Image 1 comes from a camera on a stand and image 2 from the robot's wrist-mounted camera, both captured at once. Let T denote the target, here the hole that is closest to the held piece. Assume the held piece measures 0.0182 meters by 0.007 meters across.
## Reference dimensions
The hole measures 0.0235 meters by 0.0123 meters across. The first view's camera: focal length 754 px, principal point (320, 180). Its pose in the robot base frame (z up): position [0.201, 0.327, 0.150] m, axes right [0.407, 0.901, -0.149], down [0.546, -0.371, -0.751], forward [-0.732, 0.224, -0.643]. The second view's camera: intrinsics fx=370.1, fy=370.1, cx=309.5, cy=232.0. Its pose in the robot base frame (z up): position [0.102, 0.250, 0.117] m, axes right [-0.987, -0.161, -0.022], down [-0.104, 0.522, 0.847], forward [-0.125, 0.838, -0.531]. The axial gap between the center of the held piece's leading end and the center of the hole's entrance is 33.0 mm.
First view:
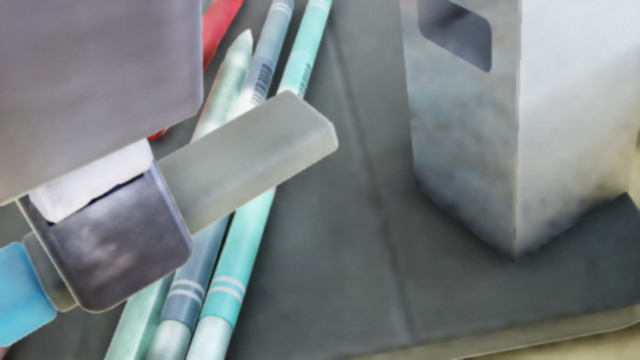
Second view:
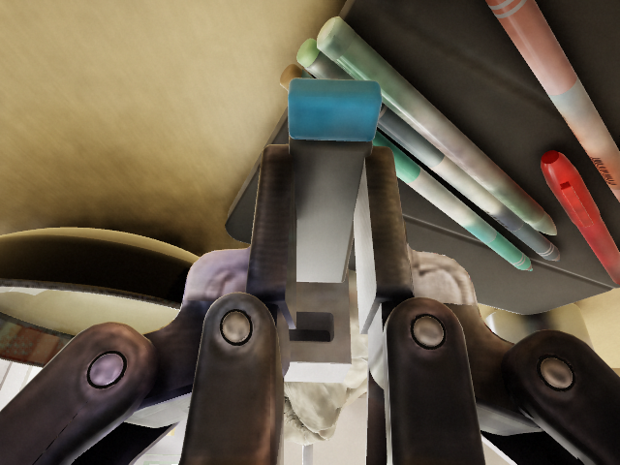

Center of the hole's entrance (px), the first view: (452, 28)
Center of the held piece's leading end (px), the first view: (314, 116)
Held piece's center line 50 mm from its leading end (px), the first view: (92, 245)
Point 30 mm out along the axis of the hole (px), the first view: (332, 87)
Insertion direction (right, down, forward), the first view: [0.83, -0.45, 0.33]
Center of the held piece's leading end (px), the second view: (318, 274)
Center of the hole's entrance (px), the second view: (305, 326)
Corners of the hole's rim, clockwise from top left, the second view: (278, 310), (333, 312), (334, 342), (275, 340)
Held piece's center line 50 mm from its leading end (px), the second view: (327, 169)
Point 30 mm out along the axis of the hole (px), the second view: (306, 298)
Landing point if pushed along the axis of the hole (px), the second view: (315, 308)
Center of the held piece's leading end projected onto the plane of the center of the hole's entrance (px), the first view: (441, 52)

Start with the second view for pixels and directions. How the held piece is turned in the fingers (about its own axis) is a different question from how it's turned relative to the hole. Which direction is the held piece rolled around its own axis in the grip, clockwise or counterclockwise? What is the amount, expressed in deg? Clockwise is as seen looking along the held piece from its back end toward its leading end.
Counterclockwise, 0.5°

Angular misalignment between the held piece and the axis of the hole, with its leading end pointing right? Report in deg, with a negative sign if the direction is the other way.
-0.5

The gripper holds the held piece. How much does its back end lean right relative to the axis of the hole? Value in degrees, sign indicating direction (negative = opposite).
+0.5

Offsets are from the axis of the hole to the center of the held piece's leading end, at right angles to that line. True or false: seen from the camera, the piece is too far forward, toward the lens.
False

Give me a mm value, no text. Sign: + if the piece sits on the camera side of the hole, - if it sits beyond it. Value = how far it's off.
-7.6

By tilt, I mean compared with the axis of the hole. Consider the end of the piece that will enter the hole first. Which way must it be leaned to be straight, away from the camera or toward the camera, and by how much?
Away from the camera, 4.6°

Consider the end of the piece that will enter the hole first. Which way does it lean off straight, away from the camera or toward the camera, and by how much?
Toward the camera, 4.6°

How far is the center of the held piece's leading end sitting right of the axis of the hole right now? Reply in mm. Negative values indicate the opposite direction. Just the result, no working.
+3.8

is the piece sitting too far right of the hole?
yes
